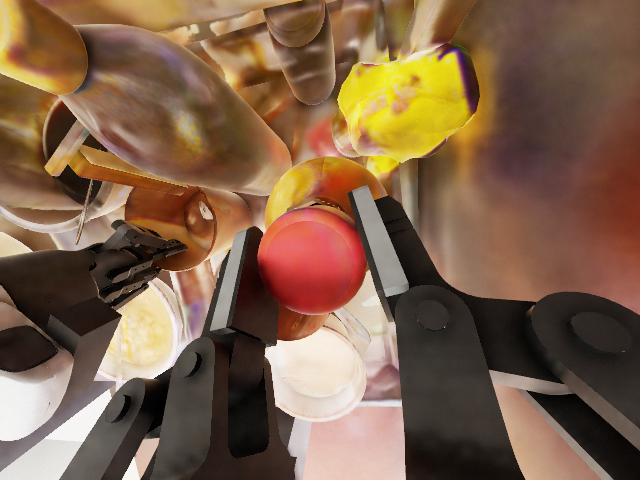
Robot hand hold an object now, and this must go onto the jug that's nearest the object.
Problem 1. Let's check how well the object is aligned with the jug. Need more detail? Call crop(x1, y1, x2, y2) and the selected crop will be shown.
crop(240, 140, 410, 310)
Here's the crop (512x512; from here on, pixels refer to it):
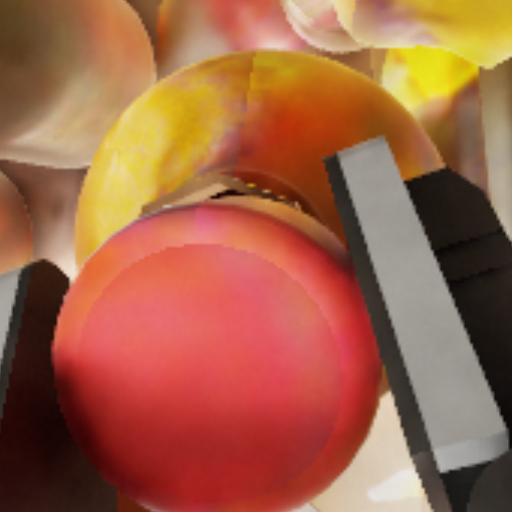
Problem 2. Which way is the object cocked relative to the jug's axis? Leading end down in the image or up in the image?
up
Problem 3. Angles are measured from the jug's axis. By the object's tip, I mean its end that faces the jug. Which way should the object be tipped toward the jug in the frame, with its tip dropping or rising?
dropping
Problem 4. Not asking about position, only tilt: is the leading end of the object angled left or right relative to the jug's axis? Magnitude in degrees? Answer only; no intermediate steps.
right, 2.1°
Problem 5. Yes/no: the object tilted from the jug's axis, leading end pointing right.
yes
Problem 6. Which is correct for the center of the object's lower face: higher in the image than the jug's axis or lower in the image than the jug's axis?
lower
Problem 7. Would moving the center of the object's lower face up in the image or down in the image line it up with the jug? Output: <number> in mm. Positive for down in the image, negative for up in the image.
-6
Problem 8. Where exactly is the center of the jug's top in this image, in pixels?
(219, 280)
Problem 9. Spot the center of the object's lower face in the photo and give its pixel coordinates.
(241, 328)
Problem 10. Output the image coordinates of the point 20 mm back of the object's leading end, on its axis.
(211, 373)
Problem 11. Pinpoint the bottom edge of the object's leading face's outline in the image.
(242, 451)
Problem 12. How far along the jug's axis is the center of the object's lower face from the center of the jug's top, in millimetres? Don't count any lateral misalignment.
Unclear when looking along the axis: probably 2 to 13 mm. A side view would settle it.
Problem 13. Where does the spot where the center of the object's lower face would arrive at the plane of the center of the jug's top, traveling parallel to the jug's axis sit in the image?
(244, 323)
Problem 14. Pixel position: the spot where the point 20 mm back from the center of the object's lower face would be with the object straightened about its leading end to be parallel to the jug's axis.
(218, 365)
